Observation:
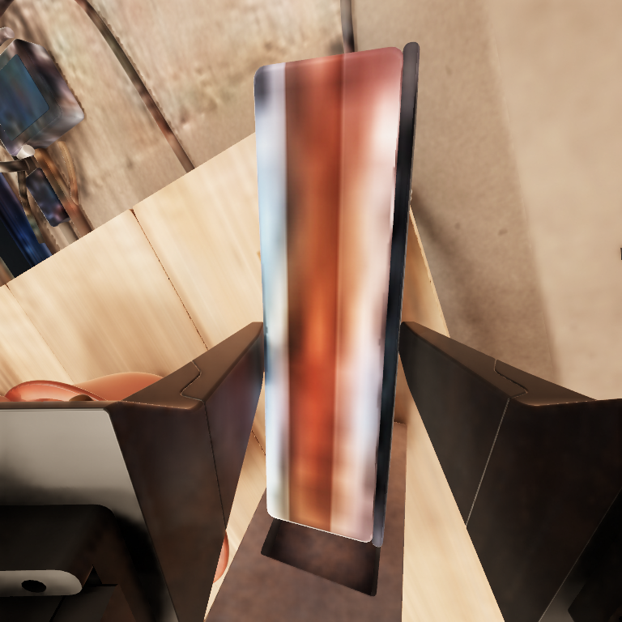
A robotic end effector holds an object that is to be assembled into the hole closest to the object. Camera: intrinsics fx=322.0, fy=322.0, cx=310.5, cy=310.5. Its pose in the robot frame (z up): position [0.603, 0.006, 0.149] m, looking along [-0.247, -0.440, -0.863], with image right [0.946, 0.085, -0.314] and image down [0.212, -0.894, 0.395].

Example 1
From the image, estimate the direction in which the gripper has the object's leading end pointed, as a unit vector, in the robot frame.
[0.14, -0.97, 0.18]

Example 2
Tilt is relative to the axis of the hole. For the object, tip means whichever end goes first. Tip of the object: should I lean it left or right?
Left.

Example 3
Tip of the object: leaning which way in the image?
Right

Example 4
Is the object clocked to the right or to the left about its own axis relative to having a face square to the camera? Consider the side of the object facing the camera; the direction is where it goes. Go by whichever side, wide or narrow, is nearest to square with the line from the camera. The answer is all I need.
Left

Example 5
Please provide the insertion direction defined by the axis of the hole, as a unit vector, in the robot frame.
[0.02, -1.00, 0.00]

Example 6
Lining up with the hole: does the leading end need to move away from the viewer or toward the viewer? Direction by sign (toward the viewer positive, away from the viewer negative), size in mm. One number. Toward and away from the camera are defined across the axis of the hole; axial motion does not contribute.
0.2

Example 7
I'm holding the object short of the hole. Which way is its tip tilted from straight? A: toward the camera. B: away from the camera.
A

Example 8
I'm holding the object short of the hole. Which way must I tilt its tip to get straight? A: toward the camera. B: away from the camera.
B
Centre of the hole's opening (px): [332, 502]
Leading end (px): [338, 477]
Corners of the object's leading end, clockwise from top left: [311, 431], [391, 447], [382, 550], [267, 518]
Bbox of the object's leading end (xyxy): [267, 431, 391, 550]
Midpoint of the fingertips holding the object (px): [326, 336]
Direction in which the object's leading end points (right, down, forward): [-0.01, 0.97, 0.24]
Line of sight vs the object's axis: 49°
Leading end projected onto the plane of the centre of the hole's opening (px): [334, 502]
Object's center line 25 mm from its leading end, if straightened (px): [345, 432]
